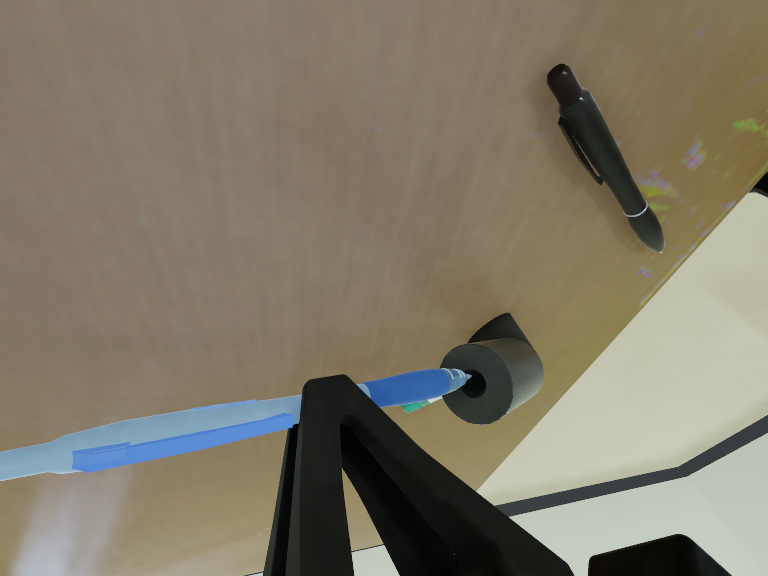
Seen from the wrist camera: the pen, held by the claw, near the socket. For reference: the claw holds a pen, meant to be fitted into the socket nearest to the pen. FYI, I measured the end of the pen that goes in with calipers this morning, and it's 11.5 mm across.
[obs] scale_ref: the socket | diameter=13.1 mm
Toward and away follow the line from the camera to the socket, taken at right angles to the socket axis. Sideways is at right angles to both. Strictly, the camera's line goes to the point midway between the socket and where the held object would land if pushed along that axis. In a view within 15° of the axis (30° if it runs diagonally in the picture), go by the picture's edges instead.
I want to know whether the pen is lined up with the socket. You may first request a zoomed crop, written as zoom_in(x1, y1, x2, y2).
zoom_in(380, 310, 520, 450)
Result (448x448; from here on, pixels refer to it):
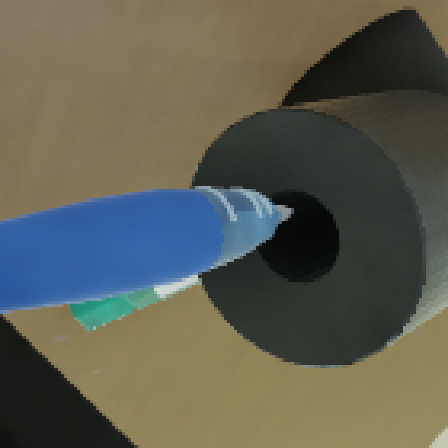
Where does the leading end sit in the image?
[290, 211]
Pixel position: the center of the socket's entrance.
[296, 236]
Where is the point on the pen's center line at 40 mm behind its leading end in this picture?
[64, 254]
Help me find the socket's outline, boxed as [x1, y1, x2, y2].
[254, 190, 339, 282]
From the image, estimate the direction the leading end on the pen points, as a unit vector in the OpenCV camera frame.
[0.81, 0.03, 0.59]
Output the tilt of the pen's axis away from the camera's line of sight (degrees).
41.2 deg
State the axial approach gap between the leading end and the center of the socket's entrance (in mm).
9 mm
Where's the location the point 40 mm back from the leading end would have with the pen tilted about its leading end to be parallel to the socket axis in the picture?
[136, 262]
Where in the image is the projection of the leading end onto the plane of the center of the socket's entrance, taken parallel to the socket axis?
[318, 202]
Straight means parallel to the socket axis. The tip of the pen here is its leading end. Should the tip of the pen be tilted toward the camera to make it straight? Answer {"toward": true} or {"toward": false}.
{"toward": false}
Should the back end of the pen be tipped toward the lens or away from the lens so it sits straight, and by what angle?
Toward the lens, 14.8°
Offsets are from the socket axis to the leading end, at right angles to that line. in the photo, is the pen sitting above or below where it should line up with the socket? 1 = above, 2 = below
1
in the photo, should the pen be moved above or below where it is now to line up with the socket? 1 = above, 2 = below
2
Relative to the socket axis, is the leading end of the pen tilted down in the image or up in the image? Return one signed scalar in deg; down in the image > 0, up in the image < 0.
+5.1
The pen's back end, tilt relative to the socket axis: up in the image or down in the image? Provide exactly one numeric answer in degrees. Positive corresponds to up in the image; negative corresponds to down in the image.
+5.1
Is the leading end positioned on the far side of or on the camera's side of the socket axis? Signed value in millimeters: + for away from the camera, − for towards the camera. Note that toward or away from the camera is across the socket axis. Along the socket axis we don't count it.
-5
